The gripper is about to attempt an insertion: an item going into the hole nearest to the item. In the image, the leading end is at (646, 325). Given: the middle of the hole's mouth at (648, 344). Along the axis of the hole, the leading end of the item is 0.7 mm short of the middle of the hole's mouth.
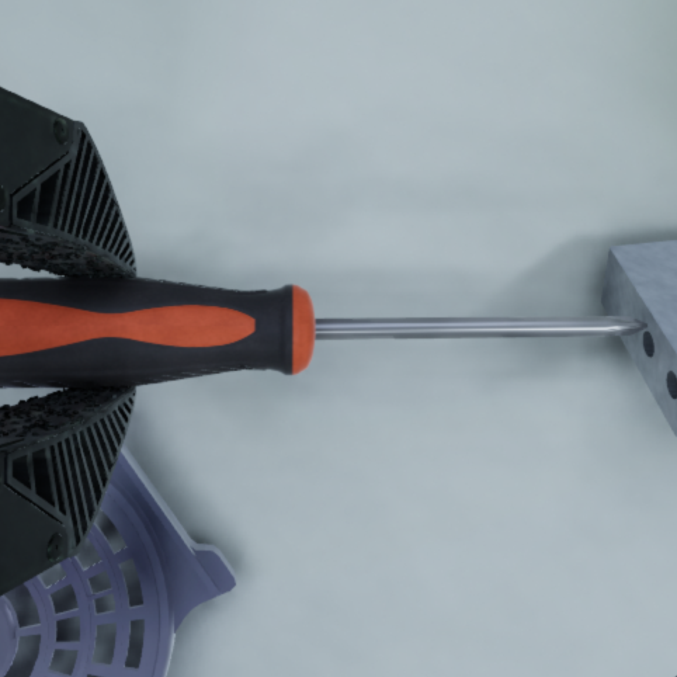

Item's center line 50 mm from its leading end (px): (472, 327)
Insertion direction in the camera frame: [0.99, -0.10, 0.10]
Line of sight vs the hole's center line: 67.5°
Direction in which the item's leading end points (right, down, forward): [0.99, 0.00, 0.16]
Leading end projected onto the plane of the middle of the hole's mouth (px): (648, 325)

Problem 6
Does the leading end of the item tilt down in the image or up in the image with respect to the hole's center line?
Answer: Down

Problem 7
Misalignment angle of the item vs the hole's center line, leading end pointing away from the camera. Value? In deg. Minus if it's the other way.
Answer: +4.2

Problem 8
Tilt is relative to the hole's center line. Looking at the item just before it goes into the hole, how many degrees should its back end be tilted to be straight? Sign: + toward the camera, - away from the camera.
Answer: -4.2°
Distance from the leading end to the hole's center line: 5.7 mm
